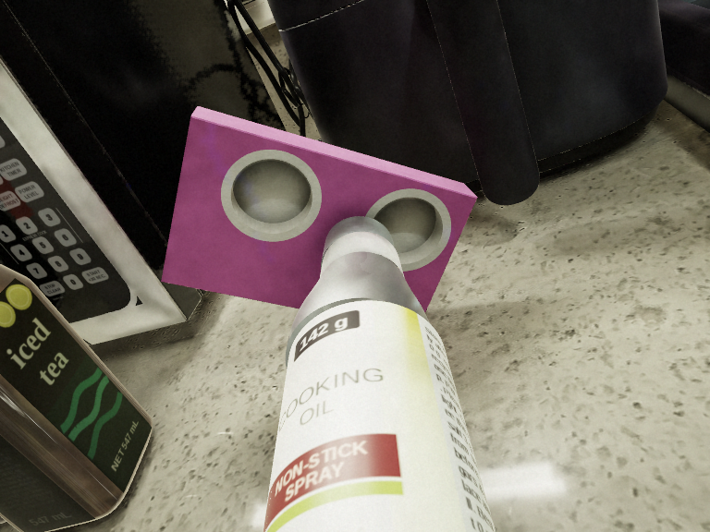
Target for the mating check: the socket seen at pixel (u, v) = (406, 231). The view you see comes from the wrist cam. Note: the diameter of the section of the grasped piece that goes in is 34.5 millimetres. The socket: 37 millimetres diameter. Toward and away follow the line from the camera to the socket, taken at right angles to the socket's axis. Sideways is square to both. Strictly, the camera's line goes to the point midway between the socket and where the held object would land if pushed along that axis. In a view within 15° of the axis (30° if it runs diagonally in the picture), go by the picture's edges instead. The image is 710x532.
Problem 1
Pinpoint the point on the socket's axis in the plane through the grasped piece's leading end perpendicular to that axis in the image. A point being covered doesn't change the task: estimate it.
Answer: (407, 233)
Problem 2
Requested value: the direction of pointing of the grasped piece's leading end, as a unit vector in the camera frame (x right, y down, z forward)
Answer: [-0.02, -0.48, 0.88]
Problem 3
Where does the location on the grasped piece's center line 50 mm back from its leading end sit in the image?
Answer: (362, 301)
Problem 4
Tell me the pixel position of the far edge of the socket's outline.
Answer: (418, 261)
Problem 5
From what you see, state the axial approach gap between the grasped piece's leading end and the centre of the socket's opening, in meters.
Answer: 0.002 m
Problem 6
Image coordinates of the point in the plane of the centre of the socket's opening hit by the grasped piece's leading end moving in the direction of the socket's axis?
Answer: (358, 244)
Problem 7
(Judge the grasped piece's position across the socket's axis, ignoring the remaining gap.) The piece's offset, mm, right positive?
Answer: -24 mm
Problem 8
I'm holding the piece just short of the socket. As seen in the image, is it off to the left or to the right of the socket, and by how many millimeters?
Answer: To the left, 24 mm
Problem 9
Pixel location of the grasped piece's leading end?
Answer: (359, 246)
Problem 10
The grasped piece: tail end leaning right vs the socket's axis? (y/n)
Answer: no
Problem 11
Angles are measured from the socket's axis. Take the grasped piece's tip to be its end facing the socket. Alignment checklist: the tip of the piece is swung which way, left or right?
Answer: right
